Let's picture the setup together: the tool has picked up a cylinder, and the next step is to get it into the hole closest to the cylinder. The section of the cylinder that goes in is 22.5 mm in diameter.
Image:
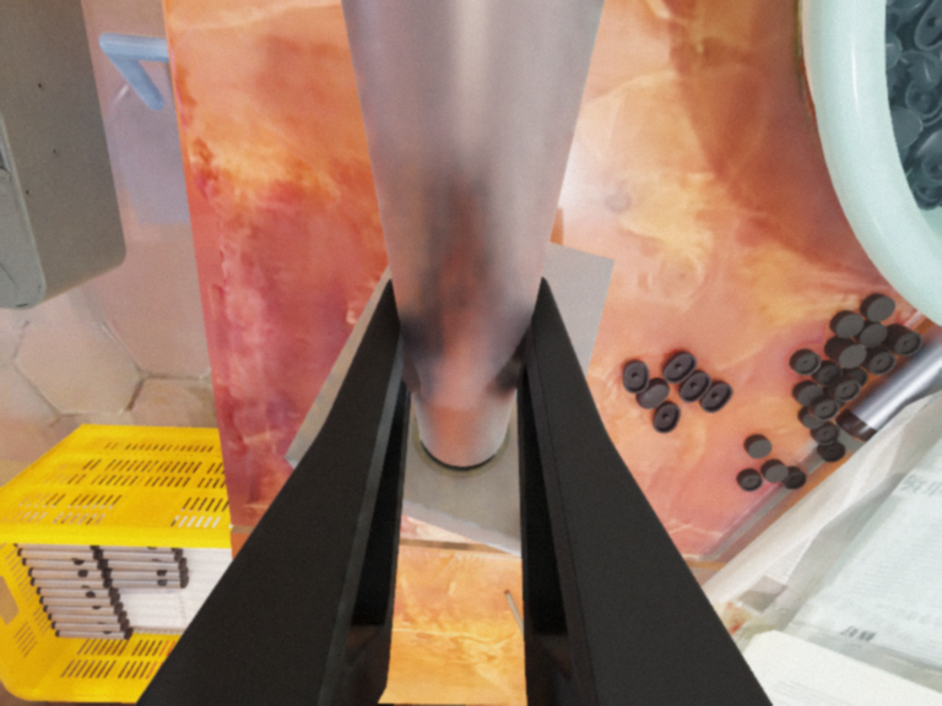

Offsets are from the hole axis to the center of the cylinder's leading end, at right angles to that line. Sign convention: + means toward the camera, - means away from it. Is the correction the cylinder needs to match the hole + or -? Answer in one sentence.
The correction is -.

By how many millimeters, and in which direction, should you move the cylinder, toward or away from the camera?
8 mm away from the camera

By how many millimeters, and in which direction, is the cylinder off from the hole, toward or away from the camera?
8 mm toward the camera
